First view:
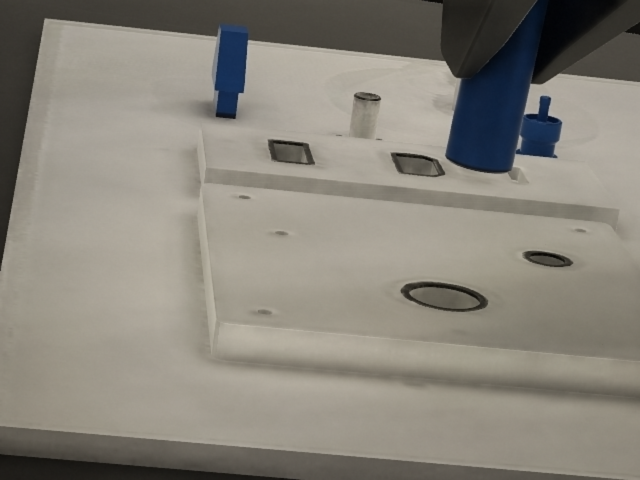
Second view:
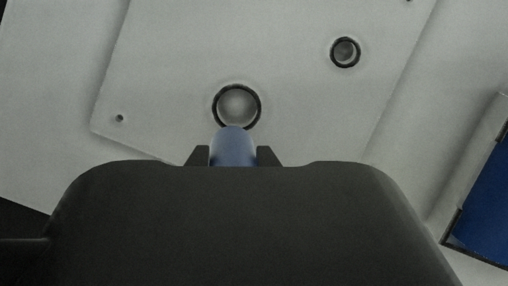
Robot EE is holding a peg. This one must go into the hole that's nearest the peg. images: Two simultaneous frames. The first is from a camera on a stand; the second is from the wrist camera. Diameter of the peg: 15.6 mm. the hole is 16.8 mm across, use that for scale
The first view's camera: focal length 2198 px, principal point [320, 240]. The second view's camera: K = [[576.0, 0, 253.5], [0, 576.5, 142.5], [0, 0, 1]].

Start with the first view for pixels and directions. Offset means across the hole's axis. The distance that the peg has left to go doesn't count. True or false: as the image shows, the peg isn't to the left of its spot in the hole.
True
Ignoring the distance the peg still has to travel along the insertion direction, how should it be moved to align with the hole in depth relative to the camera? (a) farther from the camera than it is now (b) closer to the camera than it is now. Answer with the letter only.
a
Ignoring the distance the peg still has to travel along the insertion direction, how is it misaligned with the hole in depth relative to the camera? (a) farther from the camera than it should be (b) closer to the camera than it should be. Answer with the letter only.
b
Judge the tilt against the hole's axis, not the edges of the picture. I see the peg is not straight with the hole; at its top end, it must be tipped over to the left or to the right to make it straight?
It must be tipped to the left.
